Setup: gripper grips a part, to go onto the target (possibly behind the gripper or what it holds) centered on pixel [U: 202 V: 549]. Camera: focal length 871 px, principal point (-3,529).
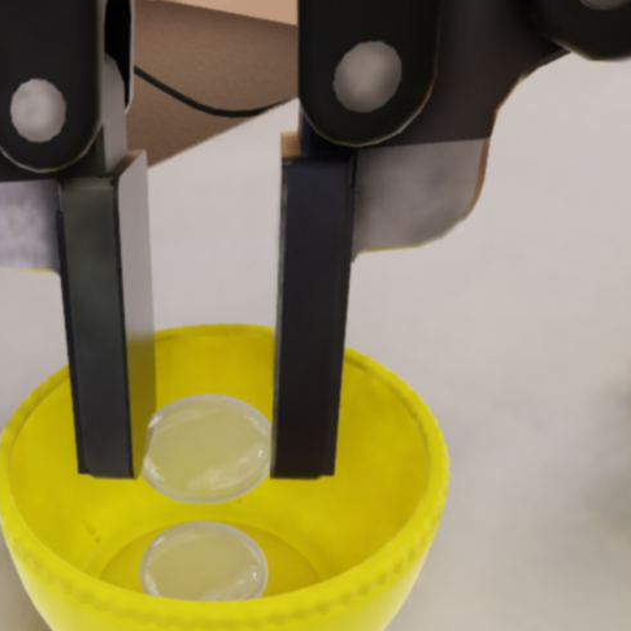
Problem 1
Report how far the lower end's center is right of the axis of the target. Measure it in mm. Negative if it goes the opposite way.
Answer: 0.4
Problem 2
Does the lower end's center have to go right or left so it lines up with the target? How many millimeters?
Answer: 0.4 mm left
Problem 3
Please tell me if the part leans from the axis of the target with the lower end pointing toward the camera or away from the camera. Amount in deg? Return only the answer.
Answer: 1° toward
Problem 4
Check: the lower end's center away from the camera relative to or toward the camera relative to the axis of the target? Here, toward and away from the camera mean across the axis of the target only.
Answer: toward
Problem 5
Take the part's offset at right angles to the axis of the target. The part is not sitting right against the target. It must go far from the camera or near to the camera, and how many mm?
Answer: Far from the camera, by 1.6 mm.
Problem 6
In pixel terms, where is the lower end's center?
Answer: (204,462)
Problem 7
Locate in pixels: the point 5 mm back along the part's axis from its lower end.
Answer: (203,433)
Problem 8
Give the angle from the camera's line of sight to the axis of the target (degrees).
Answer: 43
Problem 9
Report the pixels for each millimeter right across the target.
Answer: 6.6
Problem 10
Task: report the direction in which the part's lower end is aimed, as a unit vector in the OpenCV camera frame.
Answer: [0.17, 0.71, 0.68]
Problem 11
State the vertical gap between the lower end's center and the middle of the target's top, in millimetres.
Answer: 19.5
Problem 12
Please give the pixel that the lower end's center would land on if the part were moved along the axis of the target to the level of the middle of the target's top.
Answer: (205,556)
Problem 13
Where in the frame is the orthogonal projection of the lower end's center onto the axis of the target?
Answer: (201,454)
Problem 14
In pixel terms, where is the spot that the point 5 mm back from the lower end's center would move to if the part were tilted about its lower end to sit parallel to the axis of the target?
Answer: (203,434)
